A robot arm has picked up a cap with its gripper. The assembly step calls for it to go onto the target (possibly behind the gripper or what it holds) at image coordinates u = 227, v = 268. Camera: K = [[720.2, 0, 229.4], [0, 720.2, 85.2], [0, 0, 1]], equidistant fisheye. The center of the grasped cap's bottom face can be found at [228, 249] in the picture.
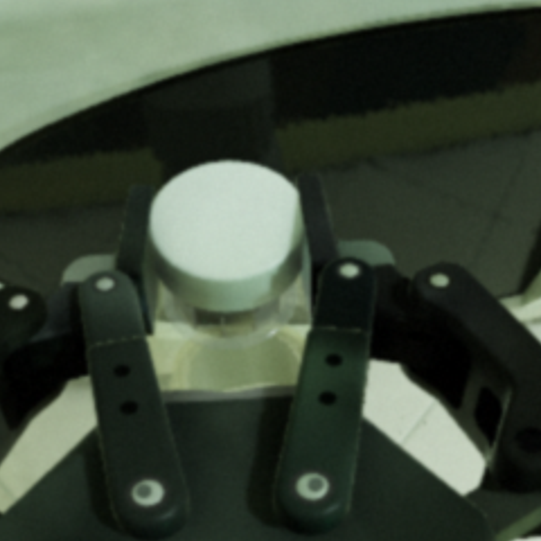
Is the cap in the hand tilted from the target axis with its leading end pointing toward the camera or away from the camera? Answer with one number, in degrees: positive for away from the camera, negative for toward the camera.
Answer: 1
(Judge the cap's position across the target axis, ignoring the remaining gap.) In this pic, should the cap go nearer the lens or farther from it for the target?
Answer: Farther
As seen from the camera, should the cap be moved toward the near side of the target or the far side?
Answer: far
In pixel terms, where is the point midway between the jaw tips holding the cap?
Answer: [227, 207]
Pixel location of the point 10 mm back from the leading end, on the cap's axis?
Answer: [227, 224]
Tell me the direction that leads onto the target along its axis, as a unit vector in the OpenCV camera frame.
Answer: [0.05, 0.79, 0.61]
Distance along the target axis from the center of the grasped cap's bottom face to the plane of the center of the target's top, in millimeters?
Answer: 14.2 mm
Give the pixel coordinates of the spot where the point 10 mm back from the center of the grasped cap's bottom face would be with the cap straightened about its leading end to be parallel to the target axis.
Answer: [227, 224]
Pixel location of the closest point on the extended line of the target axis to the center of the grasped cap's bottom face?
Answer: [225, 235]
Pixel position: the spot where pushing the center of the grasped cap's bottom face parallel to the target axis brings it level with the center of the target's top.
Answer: [231, 281]
